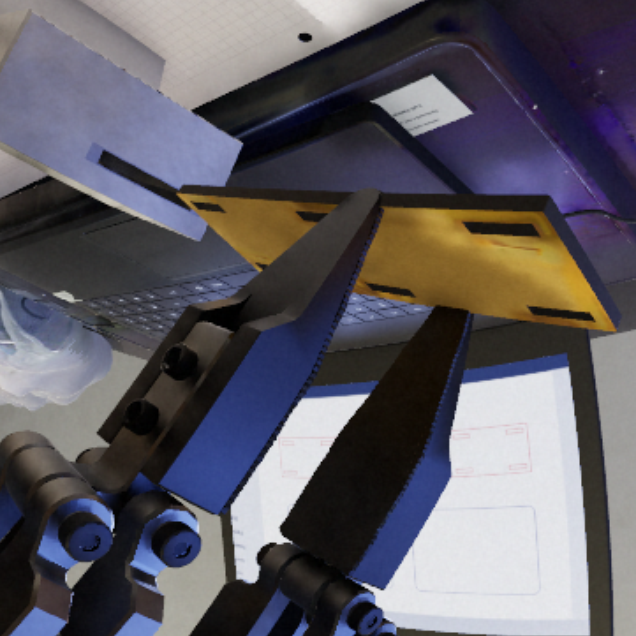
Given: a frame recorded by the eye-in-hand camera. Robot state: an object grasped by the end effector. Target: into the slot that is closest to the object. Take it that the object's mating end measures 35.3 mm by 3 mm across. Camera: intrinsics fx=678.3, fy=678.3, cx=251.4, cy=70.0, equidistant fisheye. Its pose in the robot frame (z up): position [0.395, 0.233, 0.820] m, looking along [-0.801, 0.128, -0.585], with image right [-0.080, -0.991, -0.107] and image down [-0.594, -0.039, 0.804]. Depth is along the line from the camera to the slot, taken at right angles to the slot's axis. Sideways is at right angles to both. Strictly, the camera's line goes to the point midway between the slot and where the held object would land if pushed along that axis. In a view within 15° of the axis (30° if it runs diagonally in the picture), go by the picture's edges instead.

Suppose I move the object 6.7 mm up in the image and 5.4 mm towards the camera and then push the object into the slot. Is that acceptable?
Not yet. Tilt the object's rear end 6° down in the image and 5° away from the camera, pivoting on its leading end. Twist it 17° counterclockwise, as seen from its rear end. Then make that move, and push it straight in.

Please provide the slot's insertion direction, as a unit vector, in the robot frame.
[-0.57, 0.71, -0.41]

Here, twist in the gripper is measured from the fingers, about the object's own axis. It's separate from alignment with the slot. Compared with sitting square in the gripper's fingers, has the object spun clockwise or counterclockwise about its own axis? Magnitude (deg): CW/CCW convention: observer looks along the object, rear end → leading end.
Clockwise, 1°

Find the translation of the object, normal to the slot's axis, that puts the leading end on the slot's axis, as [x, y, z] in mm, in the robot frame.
[6.3, 2.0, -5.4]

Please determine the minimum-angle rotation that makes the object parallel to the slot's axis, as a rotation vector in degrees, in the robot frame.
[-3, -5, -5]

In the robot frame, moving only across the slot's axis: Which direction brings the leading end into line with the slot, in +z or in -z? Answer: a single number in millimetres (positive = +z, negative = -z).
-5.4
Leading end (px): (223, 231)
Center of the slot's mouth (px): (148, 182)
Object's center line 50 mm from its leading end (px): (356, 249)
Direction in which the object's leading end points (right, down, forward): [-0.58, 0.11, 0.81]
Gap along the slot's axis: 34.9 mm
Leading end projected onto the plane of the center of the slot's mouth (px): (156, 207)
